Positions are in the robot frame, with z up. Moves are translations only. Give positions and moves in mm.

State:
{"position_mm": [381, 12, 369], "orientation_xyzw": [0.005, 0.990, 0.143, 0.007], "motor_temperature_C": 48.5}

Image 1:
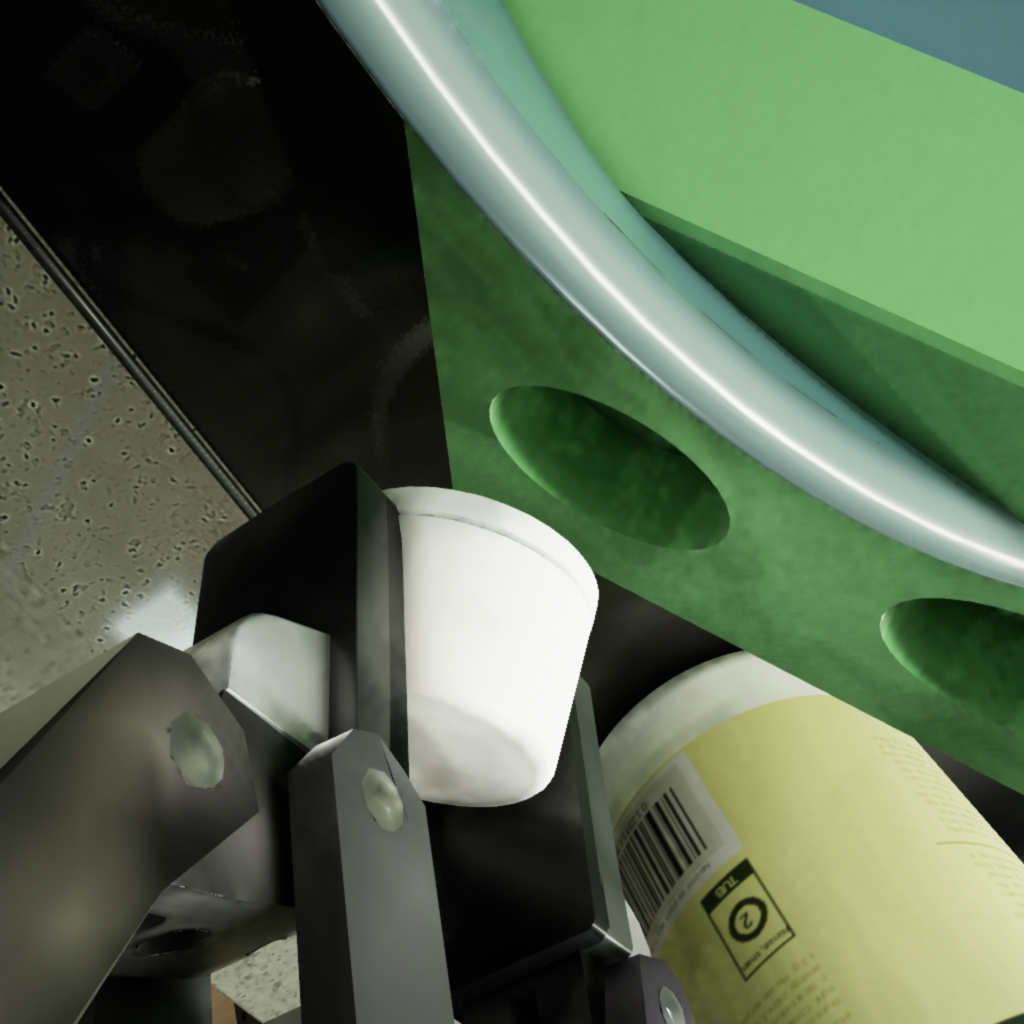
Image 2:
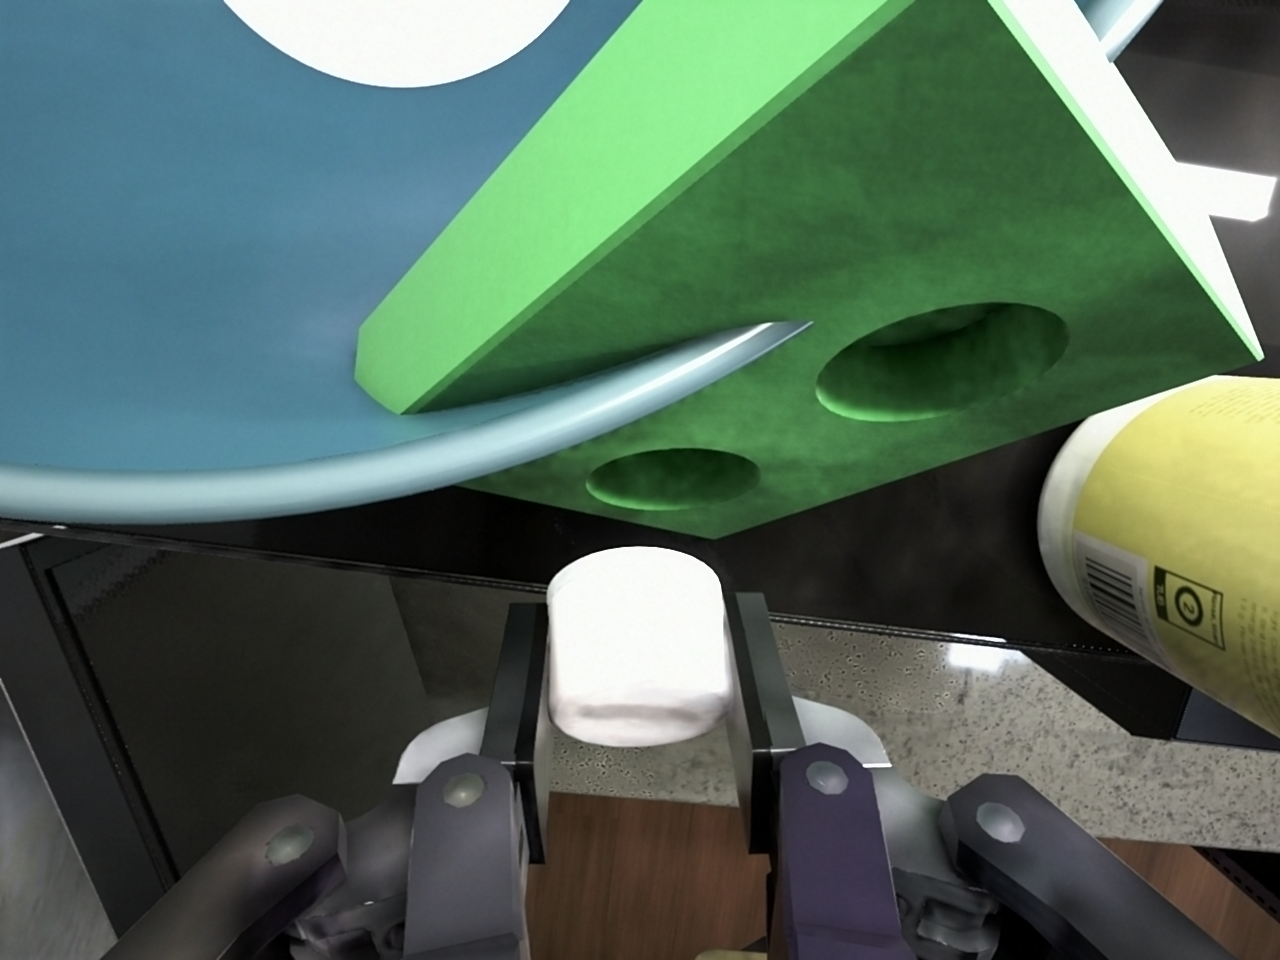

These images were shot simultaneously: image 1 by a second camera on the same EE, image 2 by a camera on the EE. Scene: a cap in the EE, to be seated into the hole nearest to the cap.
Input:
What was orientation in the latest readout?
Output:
[0.005, 0.990, 0.143, 0.007]
